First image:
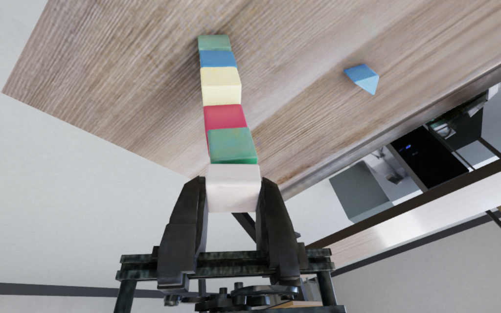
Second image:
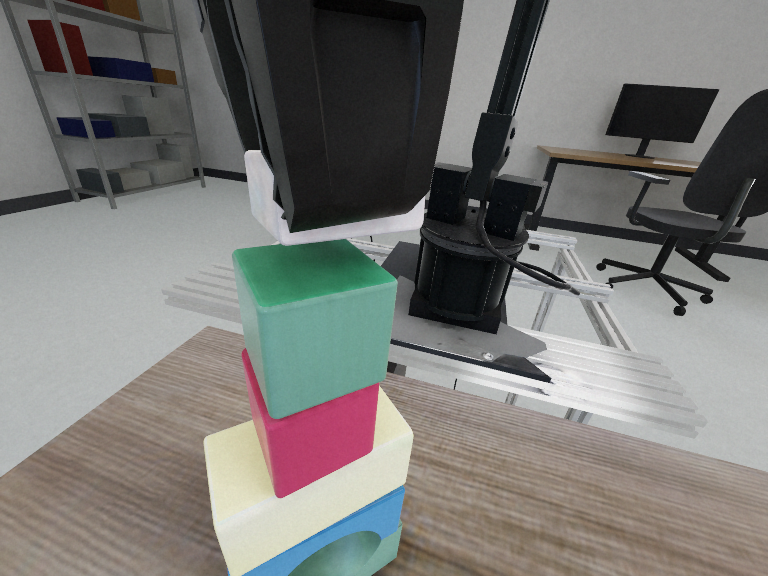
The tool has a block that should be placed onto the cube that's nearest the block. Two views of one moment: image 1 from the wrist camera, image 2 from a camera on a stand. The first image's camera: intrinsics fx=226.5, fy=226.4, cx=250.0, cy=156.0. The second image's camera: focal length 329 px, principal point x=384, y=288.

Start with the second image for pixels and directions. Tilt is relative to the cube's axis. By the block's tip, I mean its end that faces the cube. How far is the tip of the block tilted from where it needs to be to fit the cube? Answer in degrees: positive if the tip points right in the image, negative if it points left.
+2°

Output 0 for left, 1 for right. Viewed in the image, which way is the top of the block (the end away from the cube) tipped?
0

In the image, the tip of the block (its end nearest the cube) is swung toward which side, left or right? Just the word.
right

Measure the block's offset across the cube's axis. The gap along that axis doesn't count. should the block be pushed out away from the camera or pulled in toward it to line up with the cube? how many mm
pulled in toward the camera, 5 mm

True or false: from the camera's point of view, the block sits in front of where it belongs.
False

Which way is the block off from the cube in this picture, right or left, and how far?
Right, 5 mm

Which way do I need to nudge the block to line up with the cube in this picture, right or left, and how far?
Left, 5 mm

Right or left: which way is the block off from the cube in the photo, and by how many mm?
Right, 5 mm

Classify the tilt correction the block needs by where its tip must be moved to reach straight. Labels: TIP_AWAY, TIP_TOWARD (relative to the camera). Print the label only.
TIP_AWAY

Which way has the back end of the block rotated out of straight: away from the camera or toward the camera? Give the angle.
Away from the camera, 6°

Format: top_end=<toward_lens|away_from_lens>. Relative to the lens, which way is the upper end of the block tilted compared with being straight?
top_end=away_from_lens
